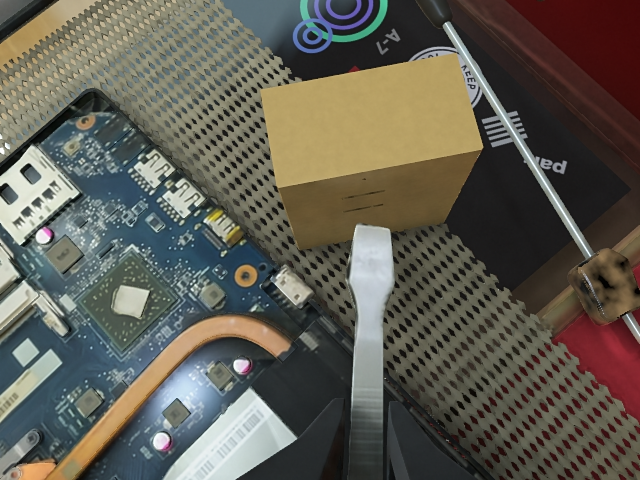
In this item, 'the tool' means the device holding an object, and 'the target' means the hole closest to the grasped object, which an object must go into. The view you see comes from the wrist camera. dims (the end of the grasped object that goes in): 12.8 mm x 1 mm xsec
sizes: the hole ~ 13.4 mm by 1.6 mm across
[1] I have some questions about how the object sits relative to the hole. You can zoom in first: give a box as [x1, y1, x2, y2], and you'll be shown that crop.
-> [230, 110, 510, 390]
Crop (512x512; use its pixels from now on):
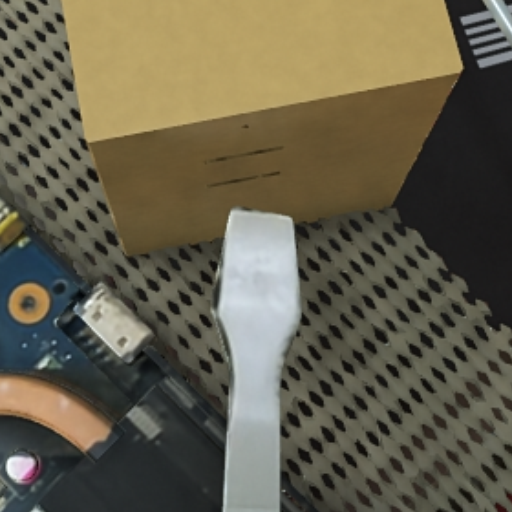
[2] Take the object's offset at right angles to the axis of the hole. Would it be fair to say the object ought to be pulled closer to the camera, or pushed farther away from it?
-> pushed
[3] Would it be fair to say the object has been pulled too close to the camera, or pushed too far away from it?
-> pulled
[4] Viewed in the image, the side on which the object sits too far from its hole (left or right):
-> Right
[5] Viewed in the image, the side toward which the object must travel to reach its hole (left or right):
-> Left
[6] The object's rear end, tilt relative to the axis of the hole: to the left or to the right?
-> left
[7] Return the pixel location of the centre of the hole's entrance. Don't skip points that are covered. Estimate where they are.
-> (244, 154)
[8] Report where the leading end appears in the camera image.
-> (260, 208)
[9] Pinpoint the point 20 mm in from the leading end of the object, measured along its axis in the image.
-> (257, 332)
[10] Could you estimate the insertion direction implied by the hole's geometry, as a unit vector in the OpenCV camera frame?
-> [-0.18, -0.94, 0.28]
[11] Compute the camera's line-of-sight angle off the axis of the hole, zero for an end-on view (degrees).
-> 70
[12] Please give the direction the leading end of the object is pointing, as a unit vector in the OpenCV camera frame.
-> [0.05, -0.96, 0.27]
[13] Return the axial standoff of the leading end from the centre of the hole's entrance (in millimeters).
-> 10.6
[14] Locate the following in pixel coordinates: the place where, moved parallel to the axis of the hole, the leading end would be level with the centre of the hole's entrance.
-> (247, 146)
